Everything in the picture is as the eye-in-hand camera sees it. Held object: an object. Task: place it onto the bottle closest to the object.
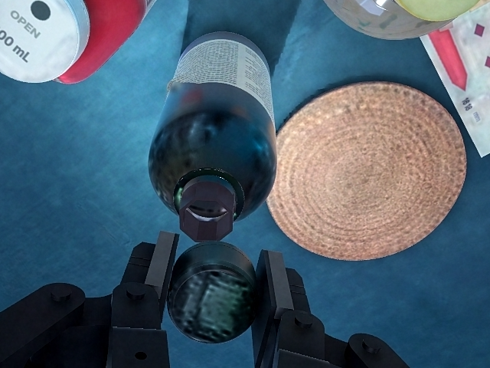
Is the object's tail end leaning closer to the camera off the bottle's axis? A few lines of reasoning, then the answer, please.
Leading end at (213,279)
10 mm back along its center line: (213,293)
If it were straight, that would be at (211,299)
The difference has a component of 5.4 px closer to the camera
At about 2.37 px/mm, that's 5.4 / 2.37 = 2.3 mm
Its tail end leans asin(2.3 / 10) = 13° that way, so its leading end points farther from the camera
Final answer: Yes
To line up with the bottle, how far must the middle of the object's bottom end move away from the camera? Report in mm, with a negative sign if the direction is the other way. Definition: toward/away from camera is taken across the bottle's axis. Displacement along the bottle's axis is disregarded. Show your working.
Leading end at (213,279), bottle at (206,220)
Gap along the axis ≈ 45.2 mm
Pushed straight on, it lands at (219,210)
Its miss has a component of 11.9 px closer to the camera
Scale that way ≈ 2.03 px/mm
Offset = 11.9 / 2.03 = 5.9 mm
Final answer: 5.9
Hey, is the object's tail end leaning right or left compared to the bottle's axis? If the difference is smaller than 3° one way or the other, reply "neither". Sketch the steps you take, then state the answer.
Leading end at (213,279)
10 mm back along its center line: (213,293)
If it were straight, that would be at (211,299)
The difference has a component of 0.5 px right
At about 3.05 px/mm, that's 0.5 / 3.05 = 0.2 mm
Its tail end leans asin(0.2 / 10) = 1° that way, so its leading end points left
Final answer: neither
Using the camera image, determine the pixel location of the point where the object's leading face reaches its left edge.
(171,275)
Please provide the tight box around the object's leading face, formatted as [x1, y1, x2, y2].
[171, 240, 255, 317]
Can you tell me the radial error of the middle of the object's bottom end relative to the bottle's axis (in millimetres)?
7.8
